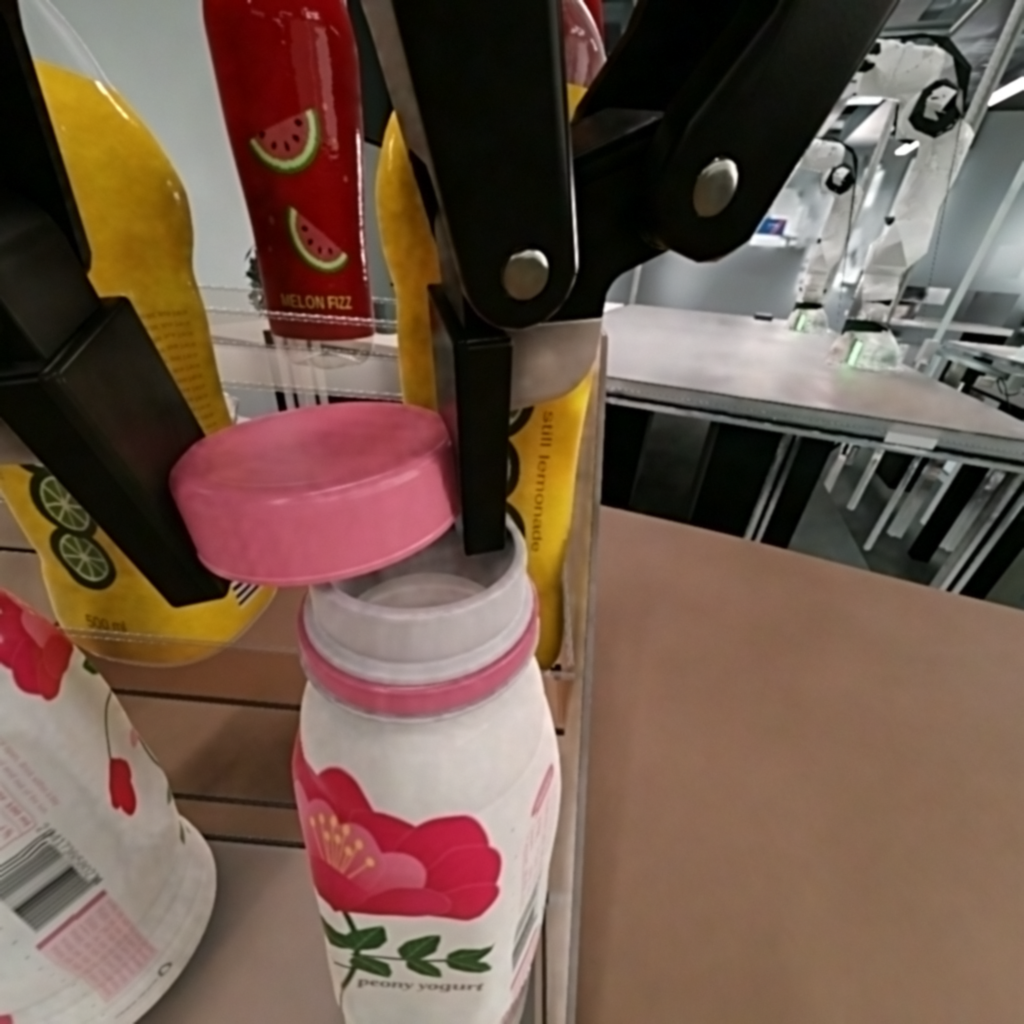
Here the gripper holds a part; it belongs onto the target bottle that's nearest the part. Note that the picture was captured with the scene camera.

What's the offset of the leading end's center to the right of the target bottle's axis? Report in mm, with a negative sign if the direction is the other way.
-12
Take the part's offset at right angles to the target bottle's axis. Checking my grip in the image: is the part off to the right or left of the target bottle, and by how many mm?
Left, 12 mm
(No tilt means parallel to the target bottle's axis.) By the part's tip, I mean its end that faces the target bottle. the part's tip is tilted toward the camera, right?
yes
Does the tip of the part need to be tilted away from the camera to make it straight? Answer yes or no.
yes
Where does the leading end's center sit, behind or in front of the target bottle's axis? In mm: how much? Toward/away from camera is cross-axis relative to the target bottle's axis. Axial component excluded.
behind, 7 mm
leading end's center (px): [340, 507]
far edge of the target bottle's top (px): [409, 493]
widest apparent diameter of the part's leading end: 271 px
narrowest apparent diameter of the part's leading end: 116 px
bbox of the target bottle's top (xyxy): [305, 492, 526, 617]
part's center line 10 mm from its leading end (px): [325, 450]
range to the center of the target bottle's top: 7.4 cm
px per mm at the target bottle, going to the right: 6.3
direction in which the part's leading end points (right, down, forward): [0.03, 0.87, 0.50]
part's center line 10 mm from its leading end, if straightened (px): [331, 450]
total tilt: 6 degrees
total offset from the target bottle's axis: 14 mm
